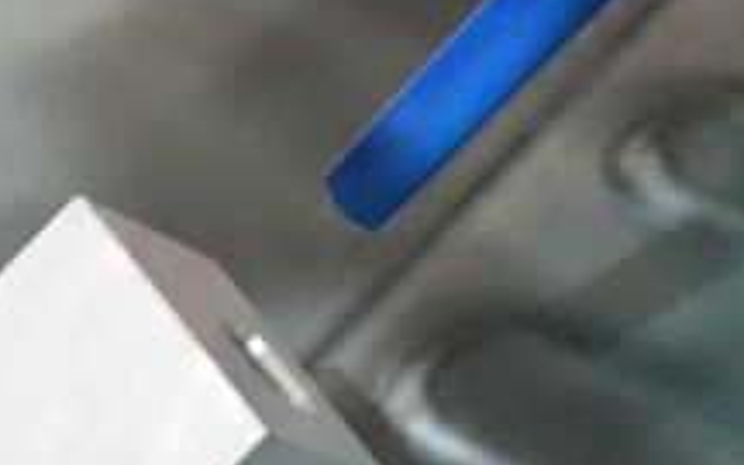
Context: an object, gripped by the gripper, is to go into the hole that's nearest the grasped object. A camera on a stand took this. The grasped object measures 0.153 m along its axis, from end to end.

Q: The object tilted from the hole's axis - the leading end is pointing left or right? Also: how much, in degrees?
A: 1.3 degrees right
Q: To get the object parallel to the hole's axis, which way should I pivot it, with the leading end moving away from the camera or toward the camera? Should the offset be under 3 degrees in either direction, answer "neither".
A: toward
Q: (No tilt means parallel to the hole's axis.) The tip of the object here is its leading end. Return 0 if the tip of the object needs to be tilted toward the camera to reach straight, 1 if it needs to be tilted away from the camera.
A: 0
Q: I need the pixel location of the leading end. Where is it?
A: [344, 212]
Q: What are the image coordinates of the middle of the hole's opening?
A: [262, 360]
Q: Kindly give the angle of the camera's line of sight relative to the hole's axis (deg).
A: 77.8
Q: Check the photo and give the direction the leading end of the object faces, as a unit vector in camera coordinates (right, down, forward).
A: [-0.68, 0.70, 0.23]
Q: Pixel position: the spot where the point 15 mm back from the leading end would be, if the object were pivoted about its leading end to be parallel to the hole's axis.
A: [442, 113]
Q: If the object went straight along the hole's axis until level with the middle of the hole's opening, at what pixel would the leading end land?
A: [233, 324]
